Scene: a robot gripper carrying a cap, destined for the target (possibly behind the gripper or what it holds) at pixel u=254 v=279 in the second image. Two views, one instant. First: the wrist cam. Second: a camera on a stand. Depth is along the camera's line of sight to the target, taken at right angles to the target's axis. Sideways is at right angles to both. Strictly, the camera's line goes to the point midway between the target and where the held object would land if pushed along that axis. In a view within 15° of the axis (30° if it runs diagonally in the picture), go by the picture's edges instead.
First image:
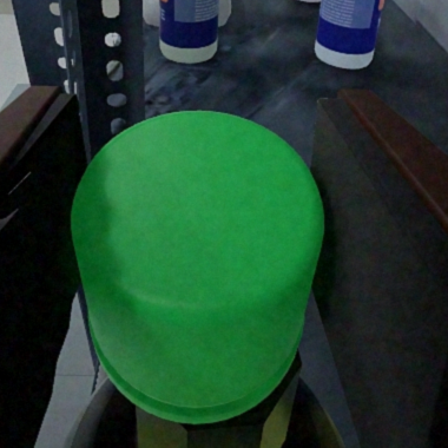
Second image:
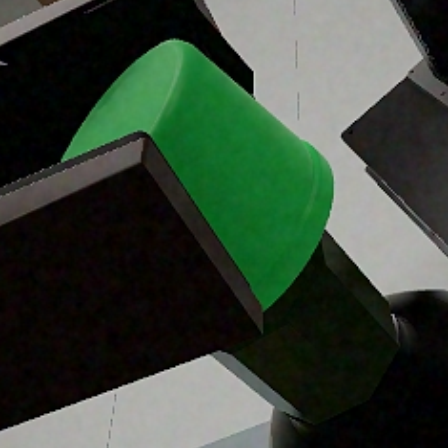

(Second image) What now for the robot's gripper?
Tilt the cap's back end 7 degrees right and 5 degrees to the near side, pivoting on its leading end. Shift the cap 0.37 cm left and 0.10 cm to the near side. Then push it straight on.
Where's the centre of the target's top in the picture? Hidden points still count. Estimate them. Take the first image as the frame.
[214, 335]
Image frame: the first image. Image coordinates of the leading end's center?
[196, 300]
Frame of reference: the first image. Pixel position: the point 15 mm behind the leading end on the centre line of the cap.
[197, 241]
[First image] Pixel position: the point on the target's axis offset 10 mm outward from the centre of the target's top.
[217, 290]
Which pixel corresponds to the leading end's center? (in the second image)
[253, 241]
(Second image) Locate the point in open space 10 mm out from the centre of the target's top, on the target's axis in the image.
[211, 237]
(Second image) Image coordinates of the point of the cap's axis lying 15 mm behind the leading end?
[172, 179]
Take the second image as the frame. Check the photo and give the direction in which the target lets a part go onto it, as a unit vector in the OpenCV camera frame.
[0.57, 0.51, 0.64]
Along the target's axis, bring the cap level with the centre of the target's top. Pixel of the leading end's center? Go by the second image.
[269, 258]
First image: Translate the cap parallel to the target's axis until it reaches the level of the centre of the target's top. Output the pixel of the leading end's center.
[196, 317]
